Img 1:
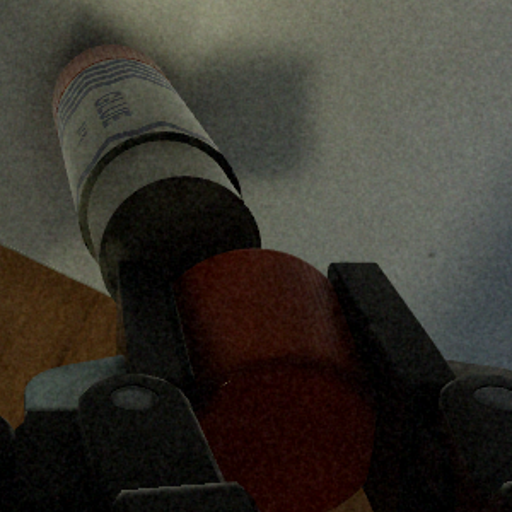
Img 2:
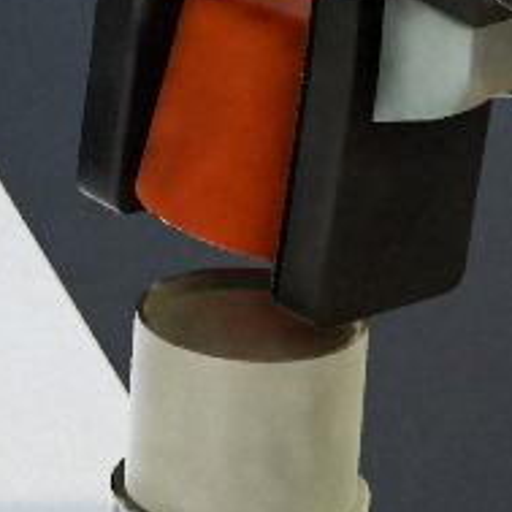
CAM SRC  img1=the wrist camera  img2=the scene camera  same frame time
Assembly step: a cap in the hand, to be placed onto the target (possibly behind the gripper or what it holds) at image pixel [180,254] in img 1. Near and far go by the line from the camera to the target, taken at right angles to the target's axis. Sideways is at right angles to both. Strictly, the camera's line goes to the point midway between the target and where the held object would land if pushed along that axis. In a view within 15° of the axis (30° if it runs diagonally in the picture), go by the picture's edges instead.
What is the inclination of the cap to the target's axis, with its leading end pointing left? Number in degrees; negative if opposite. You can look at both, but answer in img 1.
-8

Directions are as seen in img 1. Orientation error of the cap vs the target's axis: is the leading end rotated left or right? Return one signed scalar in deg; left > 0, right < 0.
-8

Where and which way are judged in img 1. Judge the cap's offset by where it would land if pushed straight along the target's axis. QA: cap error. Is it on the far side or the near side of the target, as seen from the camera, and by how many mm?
Far side, 12.6 mm

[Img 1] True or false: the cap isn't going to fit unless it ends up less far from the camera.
True

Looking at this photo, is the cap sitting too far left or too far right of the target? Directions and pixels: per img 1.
It's sitting too far right.

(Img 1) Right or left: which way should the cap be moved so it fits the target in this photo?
left

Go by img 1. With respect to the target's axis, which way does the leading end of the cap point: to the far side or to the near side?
near side

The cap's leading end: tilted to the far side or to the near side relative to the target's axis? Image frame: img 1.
near side
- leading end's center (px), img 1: [247, 328]
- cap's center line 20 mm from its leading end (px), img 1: [273, 424]
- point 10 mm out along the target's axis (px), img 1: [192, 281]
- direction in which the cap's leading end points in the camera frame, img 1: [-0.02, -0.41, 0.91]
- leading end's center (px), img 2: [263, 221]
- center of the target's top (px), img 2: [252, 314]
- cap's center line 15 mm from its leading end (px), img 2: [299, 84]
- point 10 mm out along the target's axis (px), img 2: [259, 222]
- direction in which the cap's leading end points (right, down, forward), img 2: [-0.25, 0.92, 0.31]
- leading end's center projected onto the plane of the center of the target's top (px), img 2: [260, 262]
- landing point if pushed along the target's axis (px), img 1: [240, 315]
